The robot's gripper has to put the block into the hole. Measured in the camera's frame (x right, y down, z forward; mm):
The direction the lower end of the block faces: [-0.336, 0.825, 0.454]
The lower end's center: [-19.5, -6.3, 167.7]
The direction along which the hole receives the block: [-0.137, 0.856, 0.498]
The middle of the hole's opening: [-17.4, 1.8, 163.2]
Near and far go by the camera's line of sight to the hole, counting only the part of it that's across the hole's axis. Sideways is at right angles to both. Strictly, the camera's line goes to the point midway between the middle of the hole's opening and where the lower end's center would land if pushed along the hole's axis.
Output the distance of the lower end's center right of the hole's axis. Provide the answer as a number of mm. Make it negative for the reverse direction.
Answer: -2
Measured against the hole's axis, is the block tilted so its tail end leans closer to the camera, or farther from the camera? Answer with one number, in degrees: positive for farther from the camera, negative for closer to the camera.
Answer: 1
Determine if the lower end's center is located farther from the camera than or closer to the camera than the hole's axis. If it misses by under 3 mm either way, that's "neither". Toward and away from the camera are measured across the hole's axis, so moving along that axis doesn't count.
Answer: Farther
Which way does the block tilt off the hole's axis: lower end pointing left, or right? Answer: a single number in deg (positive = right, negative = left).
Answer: -12
